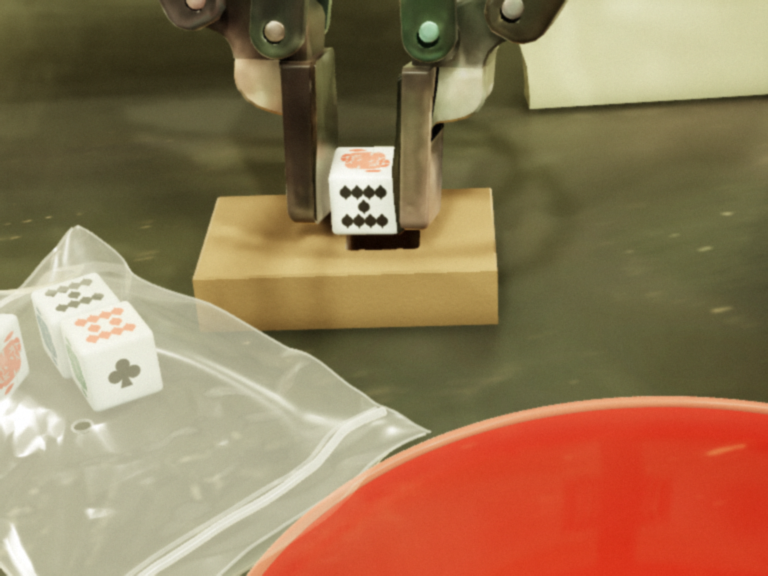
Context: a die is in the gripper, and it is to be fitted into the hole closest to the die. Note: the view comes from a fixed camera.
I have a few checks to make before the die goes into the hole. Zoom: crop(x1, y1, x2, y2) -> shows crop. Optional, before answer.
crop(260, 100, 450, 290)
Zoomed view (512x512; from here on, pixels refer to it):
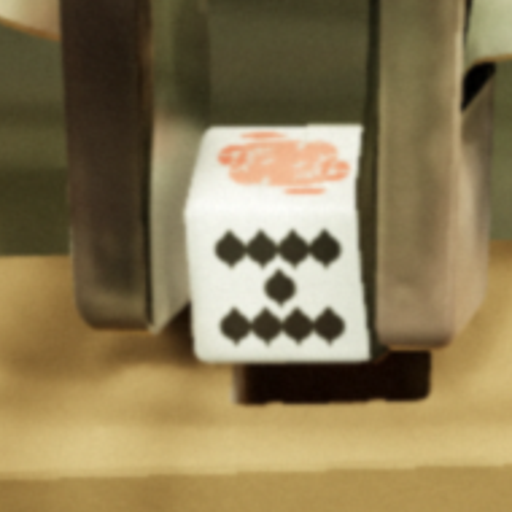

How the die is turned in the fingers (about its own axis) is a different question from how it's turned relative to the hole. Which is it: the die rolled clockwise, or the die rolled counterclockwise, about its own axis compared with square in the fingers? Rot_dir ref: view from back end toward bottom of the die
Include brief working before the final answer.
Across its bottom, its midline runs from (203, 323) to (381, 321)
Square in the fingers, that would run from (206, 316) to (379, 327)
So it's rolled about 8° counterclockwise
Answer: counterclockwise

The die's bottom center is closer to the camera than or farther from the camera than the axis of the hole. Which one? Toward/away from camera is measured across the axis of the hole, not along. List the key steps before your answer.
Bottom at (292, 322), hole at (332, 355)
Gap along the axis ≈ 0.8 mm
Pushed straight in, it lands at (293, 330)
Its miss has a component of 27.4 px farther from the camera
Scale that way ≈ 5.37 px/mm
Offset = 27.4 / 5.37 = 5.1 mm
Answer: farther

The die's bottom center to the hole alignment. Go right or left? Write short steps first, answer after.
Bottom at (292, 322), hole at (332, 355)
Gap along the axis ≈ 0.8 mm
Pushed straight in, it lands at (293, 330)
Its miss has a component of 37.8 px left
Scale that way ≈ 11.35 px/mm
Offset = 37.8 / 11.35 = 3.3 mm
Answer: right

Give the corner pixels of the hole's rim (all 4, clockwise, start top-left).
(240, 311), (432, 305), (430, 401), (228, 407)

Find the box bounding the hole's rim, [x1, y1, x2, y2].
[228, 305, 432, 407]

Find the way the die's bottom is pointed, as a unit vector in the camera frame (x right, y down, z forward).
[0.06, 0.85, 0.53]

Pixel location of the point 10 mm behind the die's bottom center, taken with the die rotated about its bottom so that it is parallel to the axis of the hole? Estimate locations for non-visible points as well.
(285, 221)
